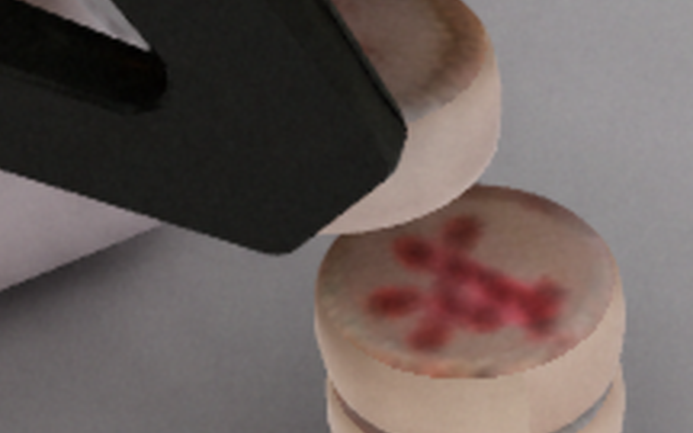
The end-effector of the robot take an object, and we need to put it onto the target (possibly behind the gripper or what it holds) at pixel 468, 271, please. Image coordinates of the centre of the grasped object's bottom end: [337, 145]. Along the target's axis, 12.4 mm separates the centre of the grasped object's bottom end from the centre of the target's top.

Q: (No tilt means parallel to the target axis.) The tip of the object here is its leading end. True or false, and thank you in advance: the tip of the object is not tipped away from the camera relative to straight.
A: True
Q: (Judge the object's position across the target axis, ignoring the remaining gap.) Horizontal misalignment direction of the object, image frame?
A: left
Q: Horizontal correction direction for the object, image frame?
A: right
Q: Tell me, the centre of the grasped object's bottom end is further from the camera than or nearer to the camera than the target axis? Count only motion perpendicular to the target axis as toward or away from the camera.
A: Further
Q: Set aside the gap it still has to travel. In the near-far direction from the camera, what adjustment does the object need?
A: Move it nearer the camera.
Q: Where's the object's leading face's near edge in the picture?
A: [345, 244]
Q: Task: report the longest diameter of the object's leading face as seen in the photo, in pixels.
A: 332 px
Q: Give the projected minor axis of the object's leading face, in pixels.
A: 187 px
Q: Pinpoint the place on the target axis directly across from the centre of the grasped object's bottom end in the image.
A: [458, 159]
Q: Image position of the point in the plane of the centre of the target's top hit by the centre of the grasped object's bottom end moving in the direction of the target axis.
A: [354, 258]
